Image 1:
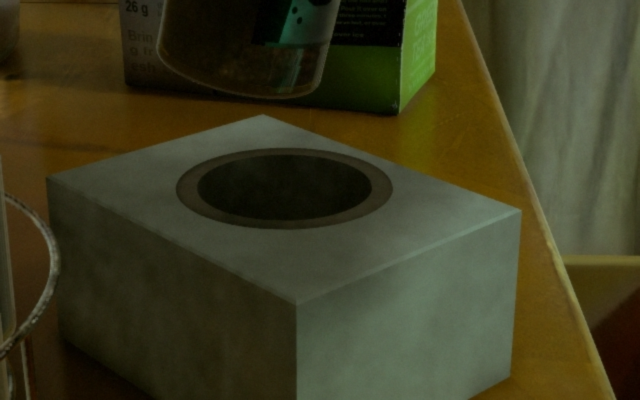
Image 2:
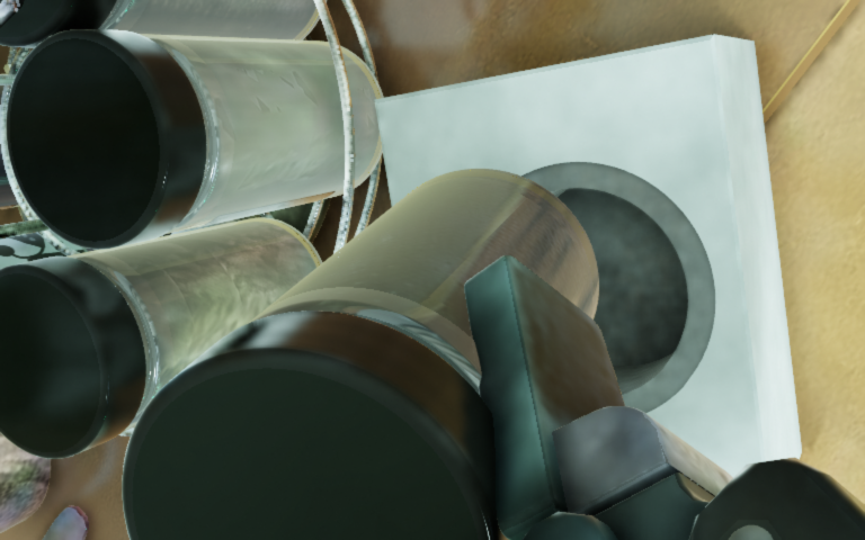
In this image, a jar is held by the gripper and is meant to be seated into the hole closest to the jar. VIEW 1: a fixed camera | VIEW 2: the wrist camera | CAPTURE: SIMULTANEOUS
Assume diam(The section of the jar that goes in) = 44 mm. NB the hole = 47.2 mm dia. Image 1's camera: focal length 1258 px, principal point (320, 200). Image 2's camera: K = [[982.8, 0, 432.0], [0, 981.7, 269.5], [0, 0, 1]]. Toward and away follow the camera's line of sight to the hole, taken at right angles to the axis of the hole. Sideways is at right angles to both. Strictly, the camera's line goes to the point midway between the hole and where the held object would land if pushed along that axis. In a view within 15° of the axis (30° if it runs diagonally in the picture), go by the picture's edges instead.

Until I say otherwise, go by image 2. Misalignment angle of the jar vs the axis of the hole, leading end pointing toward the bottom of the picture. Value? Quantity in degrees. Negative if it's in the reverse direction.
-12
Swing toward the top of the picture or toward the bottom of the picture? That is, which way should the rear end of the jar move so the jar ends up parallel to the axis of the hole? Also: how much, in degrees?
Up, 12°
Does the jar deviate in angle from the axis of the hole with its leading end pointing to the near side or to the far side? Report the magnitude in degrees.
Far side, 5°
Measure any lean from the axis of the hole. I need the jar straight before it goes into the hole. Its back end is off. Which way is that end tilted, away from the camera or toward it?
Toward the camera.
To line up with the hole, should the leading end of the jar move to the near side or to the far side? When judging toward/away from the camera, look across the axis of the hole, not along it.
Near side
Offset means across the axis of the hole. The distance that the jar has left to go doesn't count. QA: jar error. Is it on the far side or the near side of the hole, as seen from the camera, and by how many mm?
Far side, 2.4 mm
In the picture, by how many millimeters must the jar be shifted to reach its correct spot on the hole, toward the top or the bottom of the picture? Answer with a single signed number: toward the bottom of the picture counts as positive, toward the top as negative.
+12.4 mm
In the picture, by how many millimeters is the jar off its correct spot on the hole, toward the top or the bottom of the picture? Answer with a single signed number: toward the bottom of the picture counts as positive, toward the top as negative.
-12.4 mm
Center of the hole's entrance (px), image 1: (284, 185)
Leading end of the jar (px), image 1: (237, 69)
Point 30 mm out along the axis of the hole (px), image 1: (283, 78)
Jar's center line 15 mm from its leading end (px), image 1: (248, 15)
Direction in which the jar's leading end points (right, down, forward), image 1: [-0.22, 0.90, 0.39]
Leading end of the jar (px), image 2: (486, 276)
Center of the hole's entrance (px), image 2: (579, 295)
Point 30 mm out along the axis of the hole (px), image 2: (530, 326)
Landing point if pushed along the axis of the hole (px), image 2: (543, 250)
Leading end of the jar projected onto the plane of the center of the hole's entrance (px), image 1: (239, 181)
